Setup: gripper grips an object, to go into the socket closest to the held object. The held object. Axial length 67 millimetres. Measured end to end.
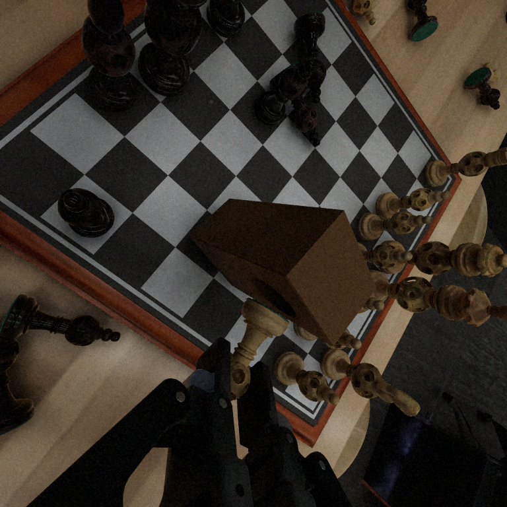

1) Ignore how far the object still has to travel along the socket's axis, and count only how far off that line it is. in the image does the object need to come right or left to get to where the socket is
left
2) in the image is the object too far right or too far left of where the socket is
too far right
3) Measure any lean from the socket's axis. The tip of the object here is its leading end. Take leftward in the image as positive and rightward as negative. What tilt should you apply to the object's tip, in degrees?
-12°
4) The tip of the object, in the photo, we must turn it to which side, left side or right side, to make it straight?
right
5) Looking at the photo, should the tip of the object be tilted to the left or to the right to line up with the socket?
To the right.
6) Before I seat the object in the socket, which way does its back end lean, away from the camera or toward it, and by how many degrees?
Away from the camera, by 4 degrees.
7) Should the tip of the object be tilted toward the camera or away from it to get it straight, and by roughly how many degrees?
Away from the camera, 4°
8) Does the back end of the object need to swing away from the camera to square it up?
No
